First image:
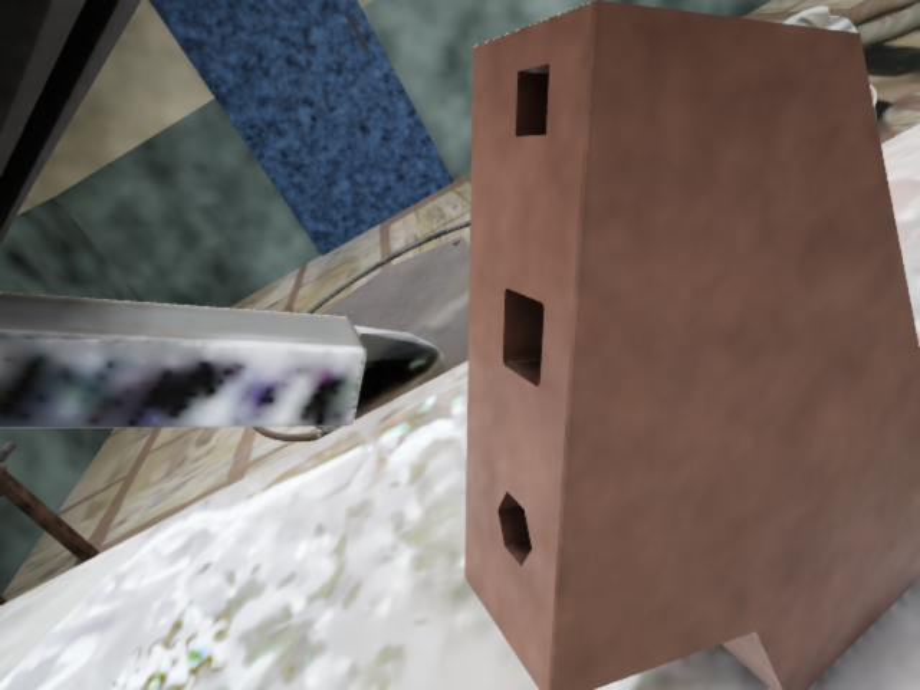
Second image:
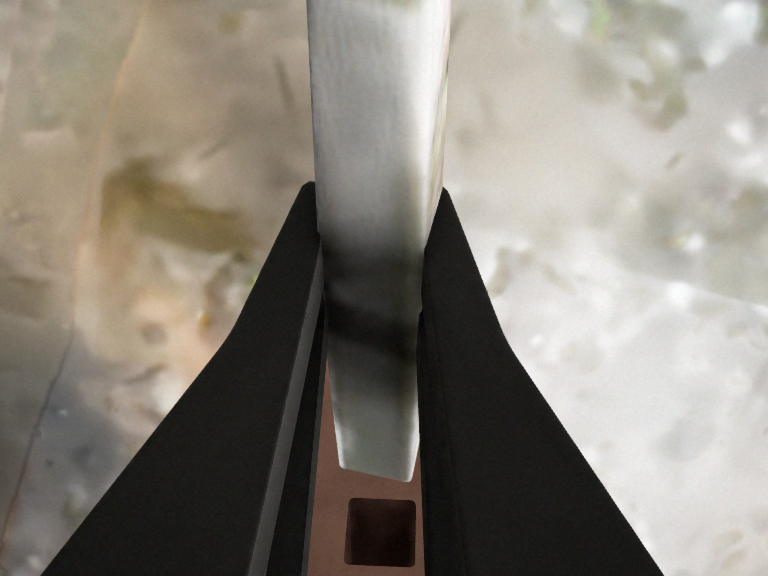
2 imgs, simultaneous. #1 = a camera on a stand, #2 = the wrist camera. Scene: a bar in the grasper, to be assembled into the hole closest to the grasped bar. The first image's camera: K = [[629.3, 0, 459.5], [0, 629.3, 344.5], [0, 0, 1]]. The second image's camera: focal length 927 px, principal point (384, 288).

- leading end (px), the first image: (352, 370)
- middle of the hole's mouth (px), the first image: (521, 336)
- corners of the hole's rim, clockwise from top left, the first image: (505, 287), (544, 303), (540, 388), (502, 364)
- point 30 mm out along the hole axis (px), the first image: (374, 351)
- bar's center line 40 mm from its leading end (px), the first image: (95, 363)
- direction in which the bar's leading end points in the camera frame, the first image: [0.91, 0.04, 0.42]
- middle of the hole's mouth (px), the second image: (380, 531)
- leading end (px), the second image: (382, 442)
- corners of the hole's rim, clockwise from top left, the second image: (348, 497), (416, 500), (415, 567), (343, 564)
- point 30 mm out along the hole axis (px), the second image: (382, 465)
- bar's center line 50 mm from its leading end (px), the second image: (382, 319)
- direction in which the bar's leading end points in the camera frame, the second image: [0.00, 0.53, 0.85]
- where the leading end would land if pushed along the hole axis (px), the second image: (381, 519)
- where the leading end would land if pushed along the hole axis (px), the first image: (521, 350)

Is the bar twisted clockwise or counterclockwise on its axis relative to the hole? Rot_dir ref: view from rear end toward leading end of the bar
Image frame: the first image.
clockwise

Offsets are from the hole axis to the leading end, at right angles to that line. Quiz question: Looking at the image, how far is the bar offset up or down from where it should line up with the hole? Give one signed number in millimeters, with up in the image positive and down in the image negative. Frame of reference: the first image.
-2.9 mm

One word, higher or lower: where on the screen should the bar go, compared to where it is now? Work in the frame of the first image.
higher

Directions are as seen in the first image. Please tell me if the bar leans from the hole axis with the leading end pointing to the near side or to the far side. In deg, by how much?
far side, 3°

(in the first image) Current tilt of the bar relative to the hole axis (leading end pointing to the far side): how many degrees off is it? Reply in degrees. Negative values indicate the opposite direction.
3

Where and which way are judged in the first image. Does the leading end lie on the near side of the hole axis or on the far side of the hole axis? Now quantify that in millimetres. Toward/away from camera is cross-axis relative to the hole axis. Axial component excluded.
far side, 0.9 mm

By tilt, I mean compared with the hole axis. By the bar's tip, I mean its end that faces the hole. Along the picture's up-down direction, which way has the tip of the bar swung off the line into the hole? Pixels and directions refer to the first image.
Downward

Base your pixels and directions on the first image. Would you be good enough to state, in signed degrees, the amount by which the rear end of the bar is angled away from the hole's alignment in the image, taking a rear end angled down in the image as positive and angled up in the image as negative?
-8°

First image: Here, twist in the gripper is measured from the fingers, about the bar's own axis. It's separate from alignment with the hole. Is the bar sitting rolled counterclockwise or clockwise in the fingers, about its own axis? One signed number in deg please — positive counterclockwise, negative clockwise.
-12

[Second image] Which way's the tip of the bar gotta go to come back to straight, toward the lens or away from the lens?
Toward
